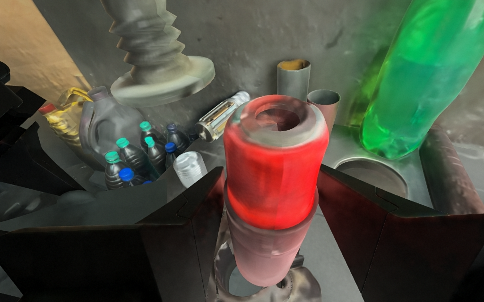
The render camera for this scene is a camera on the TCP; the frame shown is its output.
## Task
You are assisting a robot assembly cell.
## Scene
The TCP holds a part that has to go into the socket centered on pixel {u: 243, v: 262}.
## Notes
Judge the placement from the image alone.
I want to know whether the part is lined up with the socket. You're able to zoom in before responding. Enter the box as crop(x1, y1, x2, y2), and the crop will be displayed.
crop(130, 12, 420, 302)
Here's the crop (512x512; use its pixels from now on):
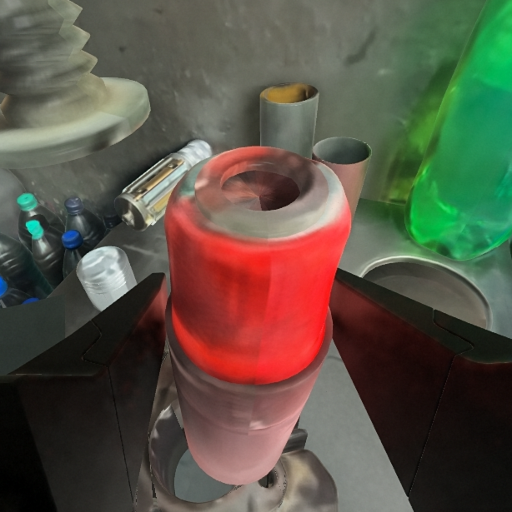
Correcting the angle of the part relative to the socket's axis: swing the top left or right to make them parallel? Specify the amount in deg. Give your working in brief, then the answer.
Bottom at x=234, y=427
50 mm back along its center line: x=239, y=381
If it were straight, that would be at x=227, y=379
The difference has a component of 10.4 px right
At about 2.65 px/mm, that's 10.4 / 2.65 = 3.9 mm
Its top leans asin(3.9 / 50) = 4° that way, so its bottom points left
Final answer: 4° left
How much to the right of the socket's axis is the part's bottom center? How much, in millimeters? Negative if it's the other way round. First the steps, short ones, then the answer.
Bottom at x=234, y=427, socket at x=199, y=441
Gap along the axis ≈ 4.2 mm
Pushed straight in, it lands at x=234, y=430
Its miss has a component of 36.8 px right
Scale that way ≈ 2.09 px/mm
Offset = 36.8 / 2.09 = 17.6 mm
Final answer: +17.6
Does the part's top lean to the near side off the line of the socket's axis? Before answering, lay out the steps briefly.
Bottom at x=234, y=427
50 mm back along its center line: x=239, y=381
If it were straight, that would be at x=227, y=379
The difference has a component of 4.3 px to the near side
At about 2.59 px/mm, that's 4.3 / 2.59 = 1.7 mm
Its top leans asin(1.7 / 50) = 2° that way, so its bottom points to the far side
Final answer: Yes
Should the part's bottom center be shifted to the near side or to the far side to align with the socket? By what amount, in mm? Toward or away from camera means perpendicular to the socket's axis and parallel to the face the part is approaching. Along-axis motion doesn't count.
0.6 mm to the near side
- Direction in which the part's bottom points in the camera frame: [0.03, 0.71, 0.71]
